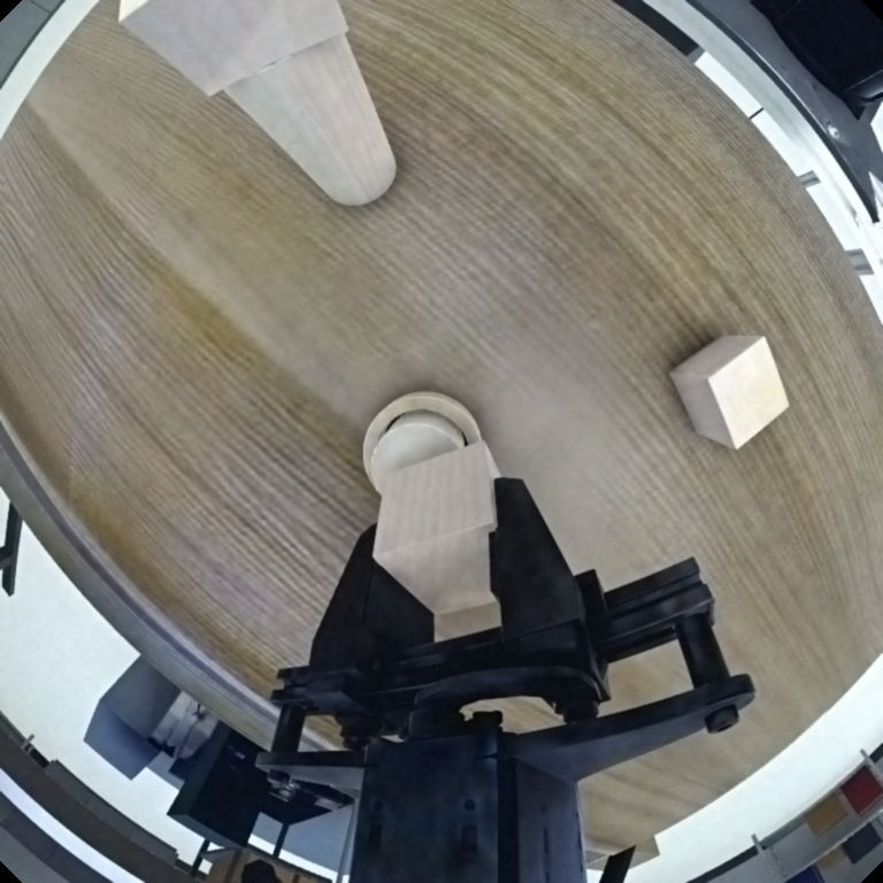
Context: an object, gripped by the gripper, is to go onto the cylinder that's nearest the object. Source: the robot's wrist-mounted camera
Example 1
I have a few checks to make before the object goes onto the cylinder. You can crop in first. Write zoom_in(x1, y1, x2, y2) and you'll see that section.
zoom_in(280, 320, 590, 630)
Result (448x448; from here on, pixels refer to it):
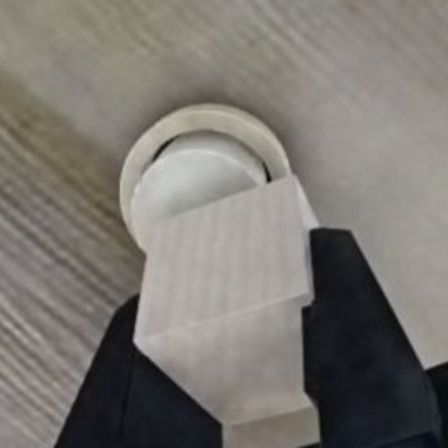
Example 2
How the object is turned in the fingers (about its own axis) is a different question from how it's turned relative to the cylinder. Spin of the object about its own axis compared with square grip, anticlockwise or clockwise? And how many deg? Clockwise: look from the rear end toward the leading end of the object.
Clockwise, 5°
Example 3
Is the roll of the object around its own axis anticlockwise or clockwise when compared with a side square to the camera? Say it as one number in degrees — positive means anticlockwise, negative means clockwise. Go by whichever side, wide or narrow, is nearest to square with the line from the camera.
22
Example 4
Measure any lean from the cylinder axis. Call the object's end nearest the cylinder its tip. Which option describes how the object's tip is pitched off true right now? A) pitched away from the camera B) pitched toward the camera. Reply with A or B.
B
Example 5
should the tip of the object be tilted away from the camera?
yes
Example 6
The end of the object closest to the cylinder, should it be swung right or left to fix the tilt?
It should be swung right.
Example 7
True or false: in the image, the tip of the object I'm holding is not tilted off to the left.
False
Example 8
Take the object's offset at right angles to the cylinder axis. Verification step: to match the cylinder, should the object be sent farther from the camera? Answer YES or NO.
NO
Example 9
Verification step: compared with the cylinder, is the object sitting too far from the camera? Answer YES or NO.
YES
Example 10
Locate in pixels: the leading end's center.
(251, 251)
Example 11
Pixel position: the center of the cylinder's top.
(197, 217)
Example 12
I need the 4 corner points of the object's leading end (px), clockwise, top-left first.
(151, 222), (294, 172), (343, 277), (216, 315)
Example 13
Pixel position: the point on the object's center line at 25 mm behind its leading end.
(254, 351)
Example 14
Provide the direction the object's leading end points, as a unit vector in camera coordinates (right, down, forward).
[0.01, -0.58, 0.81]
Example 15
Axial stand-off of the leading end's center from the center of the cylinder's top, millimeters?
8.5 mm
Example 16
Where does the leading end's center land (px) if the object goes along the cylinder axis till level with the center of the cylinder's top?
(252, 238)
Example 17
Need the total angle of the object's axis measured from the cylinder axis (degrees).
23°
